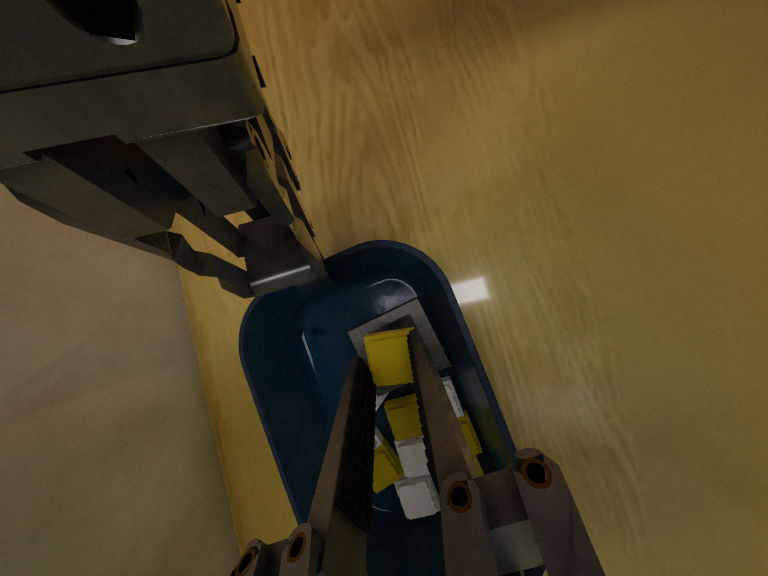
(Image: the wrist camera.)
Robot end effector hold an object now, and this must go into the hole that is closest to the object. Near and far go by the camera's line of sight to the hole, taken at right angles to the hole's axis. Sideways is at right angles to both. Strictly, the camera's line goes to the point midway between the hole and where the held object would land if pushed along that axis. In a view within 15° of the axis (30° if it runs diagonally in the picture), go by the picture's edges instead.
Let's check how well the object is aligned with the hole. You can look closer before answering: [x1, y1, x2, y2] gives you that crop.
[310, 280, 440, 410]
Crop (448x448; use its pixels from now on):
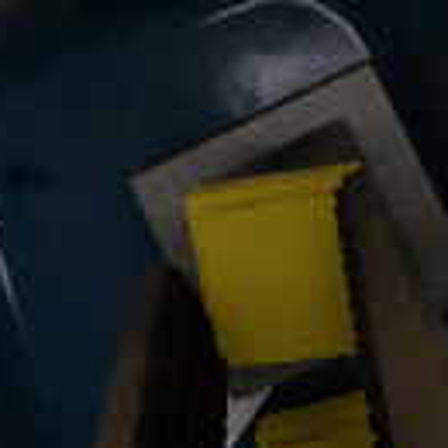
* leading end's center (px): (291, 255)
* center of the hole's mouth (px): (306, 223)
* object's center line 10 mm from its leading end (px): (283, 273)
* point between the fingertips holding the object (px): (279, 270)
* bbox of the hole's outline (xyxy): [201, 115, 417, 328]
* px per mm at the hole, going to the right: 4.5
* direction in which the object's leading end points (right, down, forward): [0.18, -0.02, 0.98]
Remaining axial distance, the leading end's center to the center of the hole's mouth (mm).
Can't tell exactly at this size: roughly 22 to 41 mm. A closer look would help.
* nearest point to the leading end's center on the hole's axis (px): (289, 264)
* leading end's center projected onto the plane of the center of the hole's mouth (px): (308, 215)
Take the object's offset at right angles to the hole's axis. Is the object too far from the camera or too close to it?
Too close to the camera, by 1.7 mm.
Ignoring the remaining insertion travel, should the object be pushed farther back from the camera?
Yes.
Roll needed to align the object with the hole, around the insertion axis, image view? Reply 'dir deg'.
ccw 16
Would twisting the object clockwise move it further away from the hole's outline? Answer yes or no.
Yes
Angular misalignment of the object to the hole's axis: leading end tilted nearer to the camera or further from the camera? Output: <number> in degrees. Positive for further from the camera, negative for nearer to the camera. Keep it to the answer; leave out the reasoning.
-1
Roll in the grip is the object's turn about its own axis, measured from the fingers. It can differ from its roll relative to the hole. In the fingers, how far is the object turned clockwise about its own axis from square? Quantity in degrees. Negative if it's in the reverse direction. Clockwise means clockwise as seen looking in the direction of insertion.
+17
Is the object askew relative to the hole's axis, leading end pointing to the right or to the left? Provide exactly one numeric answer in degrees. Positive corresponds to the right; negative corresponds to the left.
0
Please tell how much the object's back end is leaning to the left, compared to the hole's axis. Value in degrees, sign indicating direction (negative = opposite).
0
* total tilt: 1 deg
